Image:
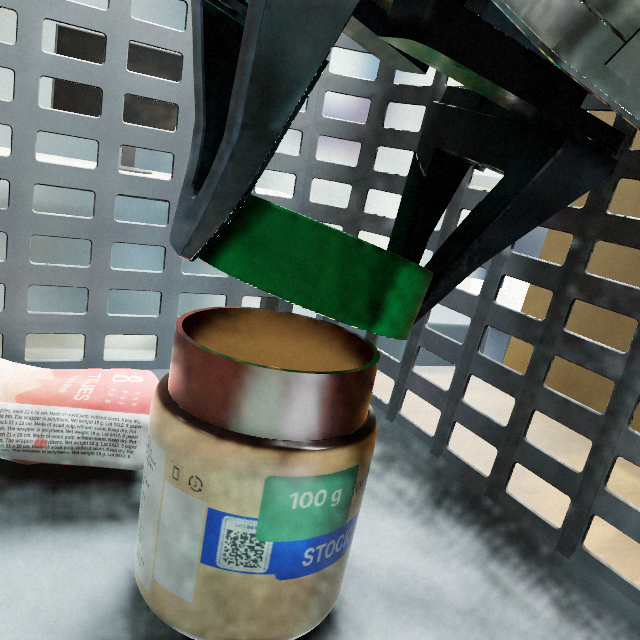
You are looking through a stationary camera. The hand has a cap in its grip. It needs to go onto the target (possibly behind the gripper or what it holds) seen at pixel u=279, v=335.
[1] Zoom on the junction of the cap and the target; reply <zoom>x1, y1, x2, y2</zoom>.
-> <zoom>70, 50, 460, 440</zoom>
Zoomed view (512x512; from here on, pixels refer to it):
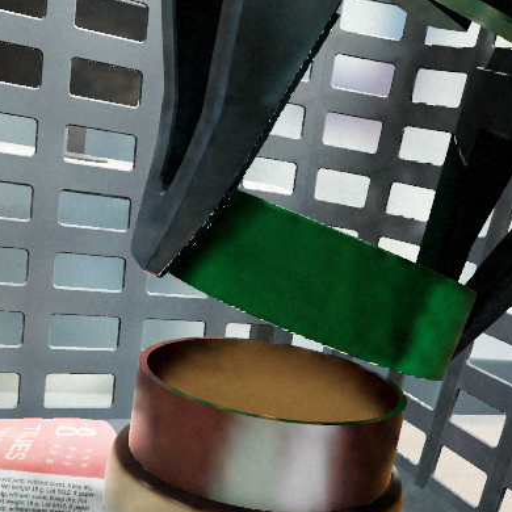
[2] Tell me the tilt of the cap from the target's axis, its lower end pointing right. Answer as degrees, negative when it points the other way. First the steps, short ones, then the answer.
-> Lower end at x=303, y=320
20 mm back along its center line: x=337, y=237
If it were straight, that would be at x=319, y=232
The difference has a component of 19.2 px right
At about 4.55 px/mm, that's 19.2 / 4.55 = 4.2 mm
Its top leans asin(4.2 / 20) = 12° that way, so its lower end points left
=> -12
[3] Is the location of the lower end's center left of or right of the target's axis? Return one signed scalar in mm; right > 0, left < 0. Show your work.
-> Lower end at x=303, y=320, target at x=275, y=374
Gap along the axis ≈ 11.8 mm
Pushed straight on, it lands at x=294, y=370
Its miss has a component of 18.6 px right
Scale that way ≈ 4.47 px/mm
Offset = 18.6 / 4.47 = 4.2 mm
=> +4.2
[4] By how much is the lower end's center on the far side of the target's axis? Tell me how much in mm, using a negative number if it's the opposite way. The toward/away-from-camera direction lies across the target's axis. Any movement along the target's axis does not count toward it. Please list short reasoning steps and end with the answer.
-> Lower end at x=303, y=320, target at x=275, y=374
Gap along the axis ≈ 11.8 mm
Pushed straight on, it lands at x=294, y=370
Its miss has a component of 7.7 px away from the camera
Scale that way ≈ 1.24 px/mm
Offset = 7.7 / 1.24 = 6.2 mm
=> +6.2
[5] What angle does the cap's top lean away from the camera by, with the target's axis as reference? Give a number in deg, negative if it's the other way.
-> +7
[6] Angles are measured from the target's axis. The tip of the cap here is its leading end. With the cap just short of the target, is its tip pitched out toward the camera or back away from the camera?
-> Out toward the camera
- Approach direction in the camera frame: [-0.18, 0.95, 0.25]
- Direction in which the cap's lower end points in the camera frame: [-0.38, 0.92, 0.11]
